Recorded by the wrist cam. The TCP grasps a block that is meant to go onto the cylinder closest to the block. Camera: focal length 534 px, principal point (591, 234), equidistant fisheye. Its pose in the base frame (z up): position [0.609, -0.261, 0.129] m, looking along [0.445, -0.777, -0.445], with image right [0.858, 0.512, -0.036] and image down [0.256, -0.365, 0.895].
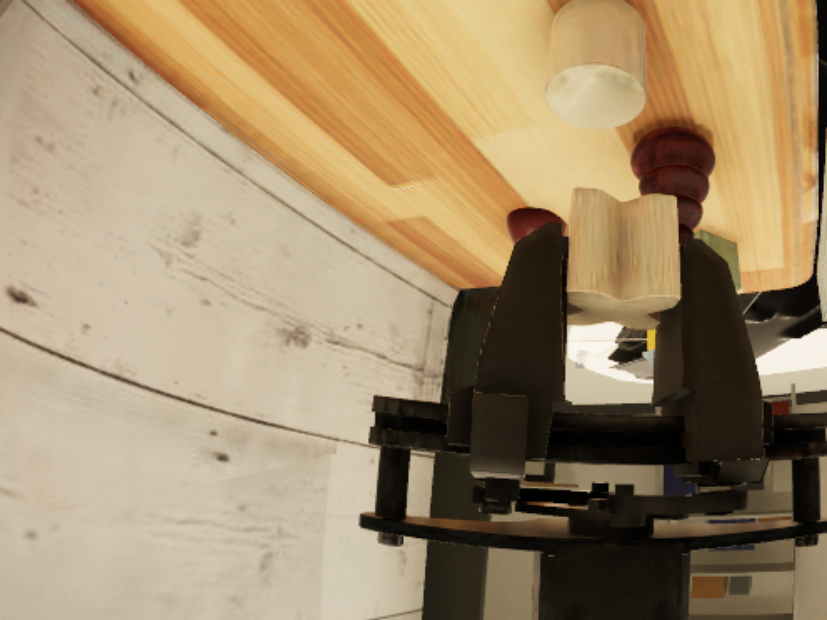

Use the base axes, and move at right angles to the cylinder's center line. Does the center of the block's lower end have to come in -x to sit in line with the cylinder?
yes
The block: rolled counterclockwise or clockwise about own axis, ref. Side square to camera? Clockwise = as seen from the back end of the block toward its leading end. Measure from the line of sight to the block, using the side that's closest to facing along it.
clockwise
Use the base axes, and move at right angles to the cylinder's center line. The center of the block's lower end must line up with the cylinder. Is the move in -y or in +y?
-y
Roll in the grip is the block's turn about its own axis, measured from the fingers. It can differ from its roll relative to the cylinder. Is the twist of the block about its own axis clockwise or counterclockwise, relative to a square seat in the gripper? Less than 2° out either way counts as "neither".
neither
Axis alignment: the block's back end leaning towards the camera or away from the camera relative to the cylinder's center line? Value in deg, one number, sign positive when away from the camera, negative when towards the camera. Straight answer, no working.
0
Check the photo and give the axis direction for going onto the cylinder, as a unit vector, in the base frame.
[0.00, 0.00, -1.00]
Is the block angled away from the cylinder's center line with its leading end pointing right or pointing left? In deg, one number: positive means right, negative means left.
0
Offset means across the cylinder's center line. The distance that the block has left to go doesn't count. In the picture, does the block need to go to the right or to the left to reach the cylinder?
It needs to go to the left.
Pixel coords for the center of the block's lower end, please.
(617, 216)
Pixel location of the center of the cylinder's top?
(595, 99)
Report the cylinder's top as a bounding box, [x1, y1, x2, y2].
[543, 63, 647, 130]
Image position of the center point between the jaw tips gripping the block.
(617, 253)
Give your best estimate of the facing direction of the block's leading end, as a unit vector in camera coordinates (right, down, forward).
[0.03, -0.90, 0.44]
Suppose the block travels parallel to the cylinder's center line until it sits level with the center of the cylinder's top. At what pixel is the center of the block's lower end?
(618, 100)
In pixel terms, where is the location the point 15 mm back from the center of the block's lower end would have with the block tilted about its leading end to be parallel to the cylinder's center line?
(616, 274)
